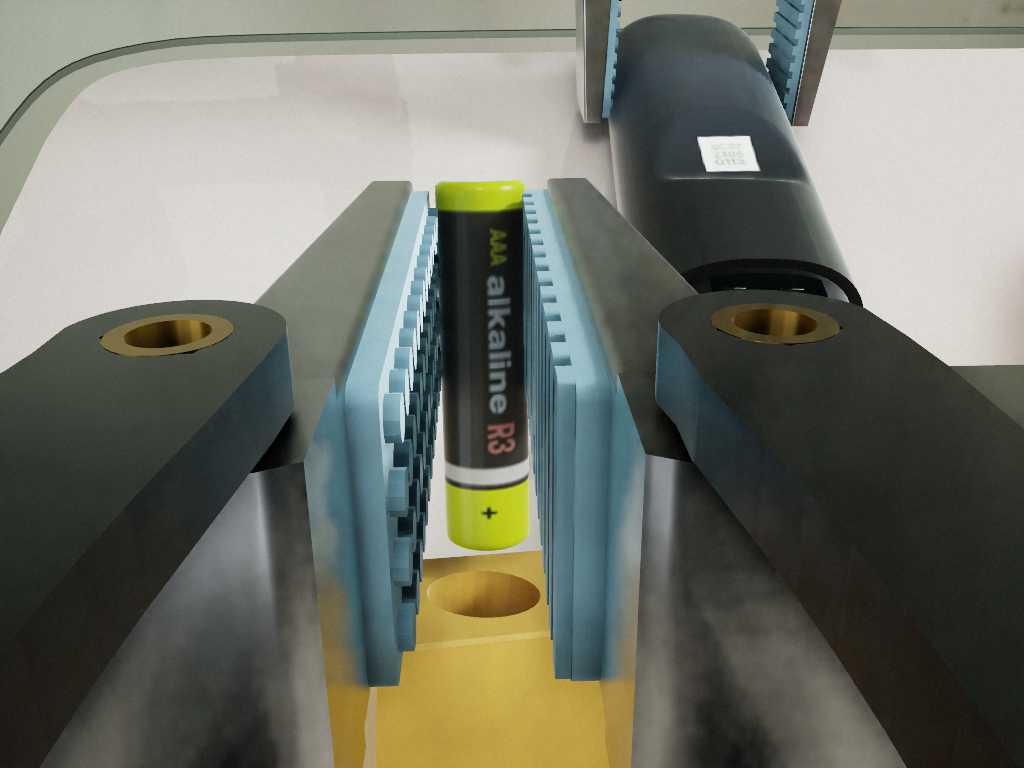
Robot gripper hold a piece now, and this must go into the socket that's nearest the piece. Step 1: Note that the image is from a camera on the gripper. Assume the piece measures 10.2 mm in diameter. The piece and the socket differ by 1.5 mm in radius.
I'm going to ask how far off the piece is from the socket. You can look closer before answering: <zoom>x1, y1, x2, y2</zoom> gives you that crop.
<zoom>230, 130, 760, 660</zoom>
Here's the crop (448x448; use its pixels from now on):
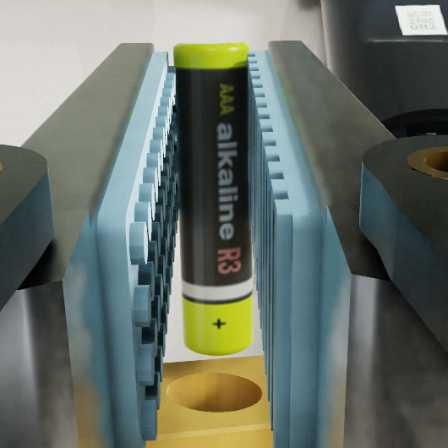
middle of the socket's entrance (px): [214, 391]
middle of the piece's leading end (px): [218, 350]
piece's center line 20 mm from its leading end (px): [215, 218]
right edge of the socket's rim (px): [262, 393]
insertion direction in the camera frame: [-0.04, 0.98, 0.20]
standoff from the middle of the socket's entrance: 3.1 mm
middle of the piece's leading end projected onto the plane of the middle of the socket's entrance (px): [217, 370]
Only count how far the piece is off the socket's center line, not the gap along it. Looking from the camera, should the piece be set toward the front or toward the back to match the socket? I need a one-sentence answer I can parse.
It should be set toward the front.
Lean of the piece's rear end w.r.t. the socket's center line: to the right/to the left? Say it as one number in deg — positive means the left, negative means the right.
3
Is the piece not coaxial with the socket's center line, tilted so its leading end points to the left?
no
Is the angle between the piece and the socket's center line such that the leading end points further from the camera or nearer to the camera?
further
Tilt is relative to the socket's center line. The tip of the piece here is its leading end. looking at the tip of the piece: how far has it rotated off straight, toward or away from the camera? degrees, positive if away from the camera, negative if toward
+2°
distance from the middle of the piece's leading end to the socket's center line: 7.7 mm
